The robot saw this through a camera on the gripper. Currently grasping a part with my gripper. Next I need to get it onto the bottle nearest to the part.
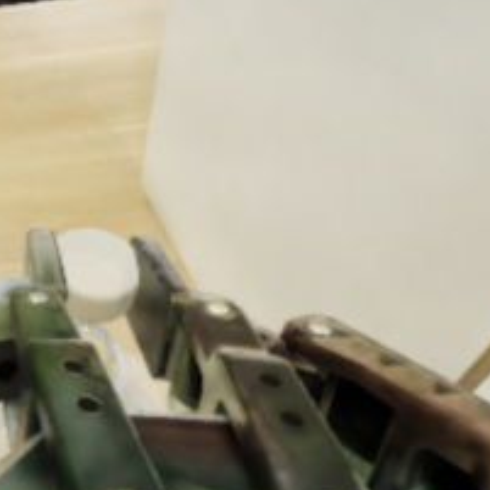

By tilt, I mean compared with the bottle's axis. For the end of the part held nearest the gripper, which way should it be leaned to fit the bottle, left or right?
left

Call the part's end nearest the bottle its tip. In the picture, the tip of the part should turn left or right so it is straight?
right
